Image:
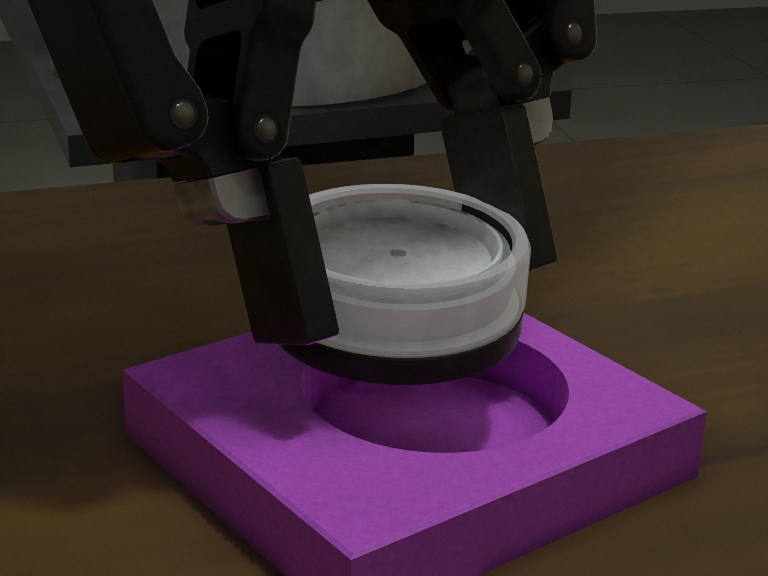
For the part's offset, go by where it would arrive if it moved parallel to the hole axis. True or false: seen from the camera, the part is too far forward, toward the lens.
False
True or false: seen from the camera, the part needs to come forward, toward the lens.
True
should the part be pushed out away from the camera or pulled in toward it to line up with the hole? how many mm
pulled in toward the camera, 6.2 mm
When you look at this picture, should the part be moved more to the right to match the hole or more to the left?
right
